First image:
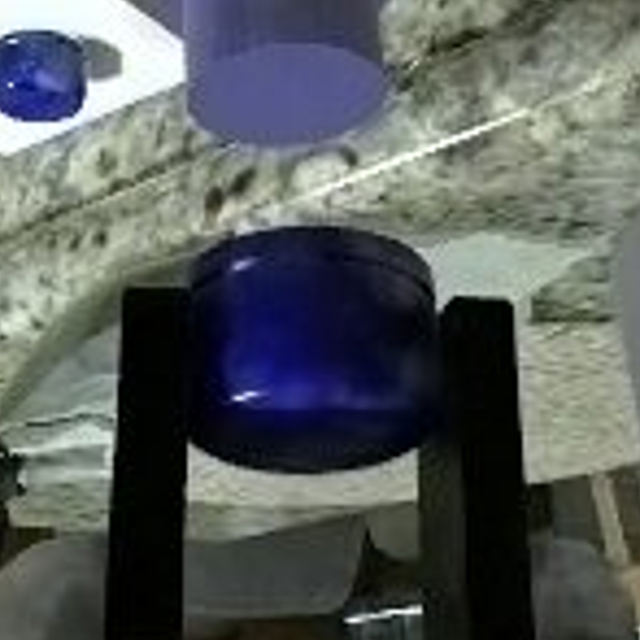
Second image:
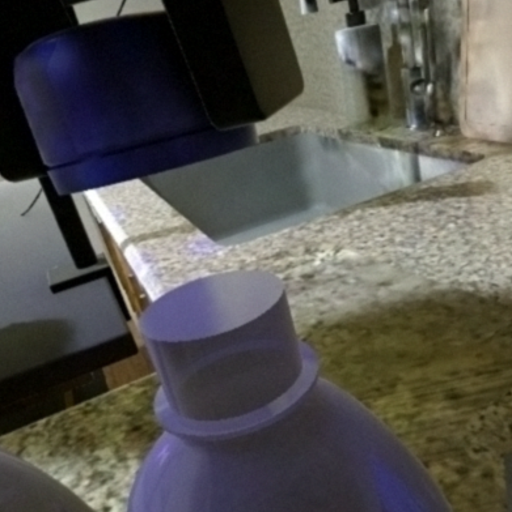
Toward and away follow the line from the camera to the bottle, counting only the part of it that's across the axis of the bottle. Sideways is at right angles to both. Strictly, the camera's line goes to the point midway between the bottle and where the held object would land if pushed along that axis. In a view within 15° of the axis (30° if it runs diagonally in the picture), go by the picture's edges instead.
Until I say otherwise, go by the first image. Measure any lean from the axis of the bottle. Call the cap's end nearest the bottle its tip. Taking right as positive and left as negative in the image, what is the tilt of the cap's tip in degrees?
4°

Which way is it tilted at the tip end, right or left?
right

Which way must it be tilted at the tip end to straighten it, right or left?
left

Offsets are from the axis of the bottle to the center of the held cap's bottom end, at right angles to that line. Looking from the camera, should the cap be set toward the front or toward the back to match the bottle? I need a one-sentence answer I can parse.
It should be set toward the front.

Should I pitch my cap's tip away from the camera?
No.

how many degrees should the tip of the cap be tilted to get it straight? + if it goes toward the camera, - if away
+7°

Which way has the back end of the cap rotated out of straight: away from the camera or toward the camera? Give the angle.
Toward the camera, 7°
